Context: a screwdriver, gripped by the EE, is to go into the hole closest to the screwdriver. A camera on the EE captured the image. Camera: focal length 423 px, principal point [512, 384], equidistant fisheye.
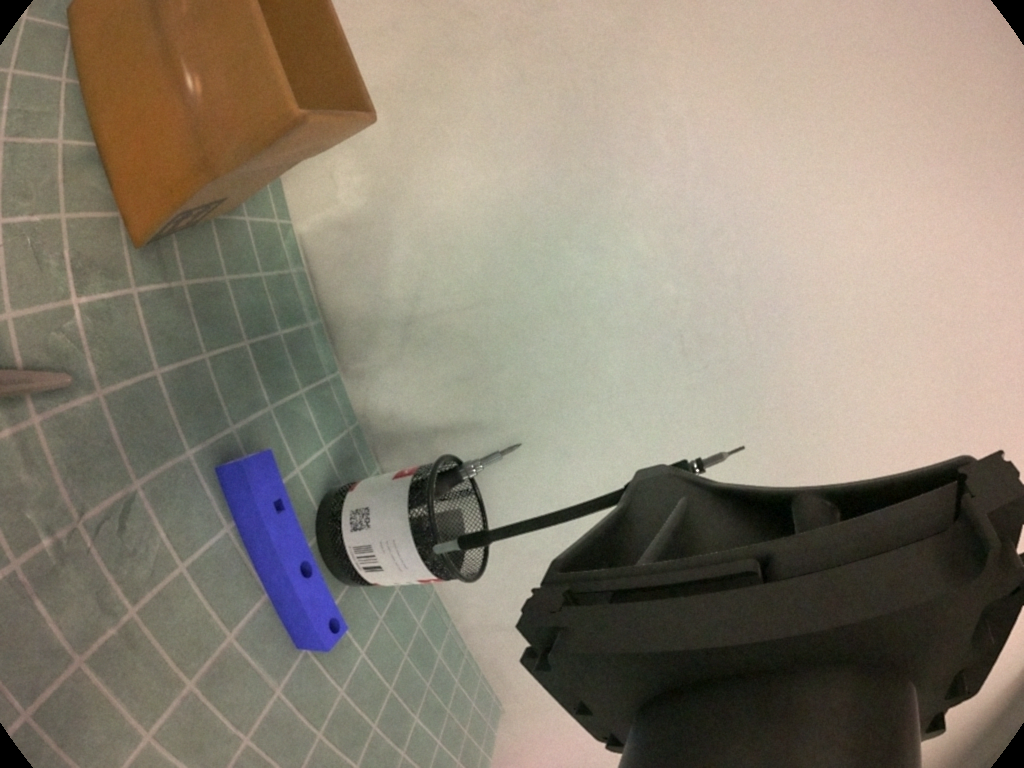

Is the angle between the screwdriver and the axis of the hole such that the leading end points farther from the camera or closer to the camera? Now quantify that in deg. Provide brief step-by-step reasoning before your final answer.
Leading end at [435, 549]
50 mm back along its center line: [525, 525]
If it were straight, that would be at [533, 533]
The difference has a component of 4.9 px closer to the camera
At about 0.56 px/mm, that's 4.9 / 0.56 = 8.8 mm
Its rear end leans asin(8.8 / 50) = 10° that way, so its leading end points farther from the camera
=> 10° farther

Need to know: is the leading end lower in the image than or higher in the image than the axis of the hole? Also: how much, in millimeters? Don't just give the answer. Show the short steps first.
Leading end at [435, 549], hole at [306, 569]
Gap along the axis ≈ 84.9 mm
Pushed straight in, it lands at [308, 562]
Its miss has a component of 6.9 px up in the image
Scale that way ≈ 1.7 px/mm
Offset = 6.9 / 1.7 = 4.1 mm
=> 4.1 mm higher
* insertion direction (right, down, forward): [-0.94, 0.27, 0.21]
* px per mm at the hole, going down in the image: 1.7
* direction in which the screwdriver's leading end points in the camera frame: [-0.86, 0.39, 0.33]
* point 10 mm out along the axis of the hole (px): [318, 568]
